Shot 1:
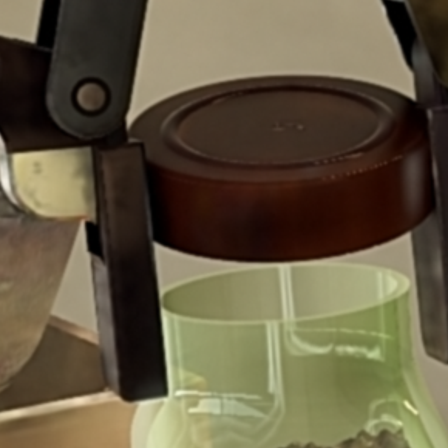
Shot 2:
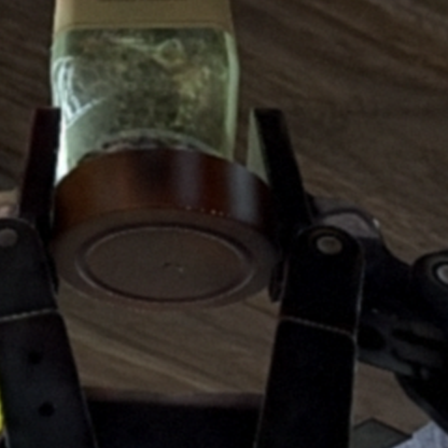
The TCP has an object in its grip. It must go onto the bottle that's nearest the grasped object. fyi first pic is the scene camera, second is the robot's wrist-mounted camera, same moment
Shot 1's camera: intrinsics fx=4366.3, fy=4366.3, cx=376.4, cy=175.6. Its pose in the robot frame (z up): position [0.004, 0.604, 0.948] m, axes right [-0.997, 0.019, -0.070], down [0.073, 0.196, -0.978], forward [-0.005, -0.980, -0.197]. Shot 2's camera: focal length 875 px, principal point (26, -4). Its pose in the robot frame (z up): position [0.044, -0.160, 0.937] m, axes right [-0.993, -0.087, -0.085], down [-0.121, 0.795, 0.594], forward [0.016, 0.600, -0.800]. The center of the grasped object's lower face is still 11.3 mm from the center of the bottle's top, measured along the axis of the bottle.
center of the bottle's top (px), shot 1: (278, 292)
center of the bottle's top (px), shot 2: (146, 191)
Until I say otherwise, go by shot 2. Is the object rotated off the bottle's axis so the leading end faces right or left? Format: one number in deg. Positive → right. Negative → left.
1
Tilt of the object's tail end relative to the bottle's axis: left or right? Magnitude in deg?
1° left
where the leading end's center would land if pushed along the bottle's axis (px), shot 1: (288, 279)
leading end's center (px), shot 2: (161, 209)
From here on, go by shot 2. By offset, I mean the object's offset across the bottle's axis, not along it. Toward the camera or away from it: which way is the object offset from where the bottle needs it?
Toward
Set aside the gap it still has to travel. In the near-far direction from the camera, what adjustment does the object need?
Move it farther from the camera.
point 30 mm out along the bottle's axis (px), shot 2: (150, 313)
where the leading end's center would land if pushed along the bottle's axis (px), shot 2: (159, 166)
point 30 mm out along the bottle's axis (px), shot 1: (262, 89)
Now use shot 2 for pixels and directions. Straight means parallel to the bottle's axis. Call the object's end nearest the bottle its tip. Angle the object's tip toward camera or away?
away
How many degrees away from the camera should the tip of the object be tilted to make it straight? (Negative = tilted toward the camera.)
10°
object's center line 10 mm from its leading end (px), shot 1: (278, 140)
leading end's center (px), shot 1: (282, 203)
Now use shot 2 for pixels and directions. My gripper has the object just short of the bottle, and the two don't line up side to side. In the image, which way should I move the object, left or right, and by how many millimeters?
Left, 3.1 mm
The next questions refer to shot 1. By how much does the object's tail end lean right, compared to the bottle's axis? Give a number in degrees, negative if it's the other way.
1
